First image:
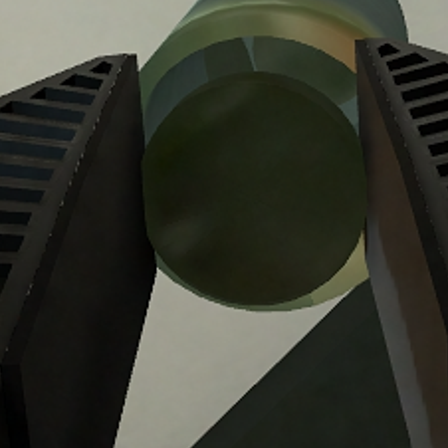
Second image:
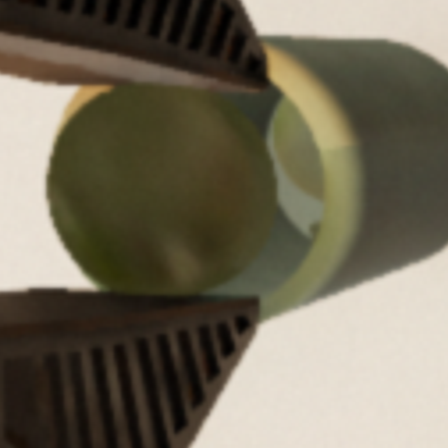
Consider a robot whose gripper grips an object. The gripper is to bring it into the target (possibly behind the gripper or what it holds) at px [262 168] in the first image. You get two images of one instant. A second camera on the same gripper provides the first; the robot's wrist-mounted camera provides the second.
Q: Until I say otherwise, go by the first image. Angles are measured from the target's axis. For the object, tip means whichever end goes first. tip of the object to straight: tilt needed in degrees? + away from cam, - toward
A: -2°
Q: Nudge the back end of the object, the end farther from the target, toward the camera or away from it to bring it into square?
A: Away from it
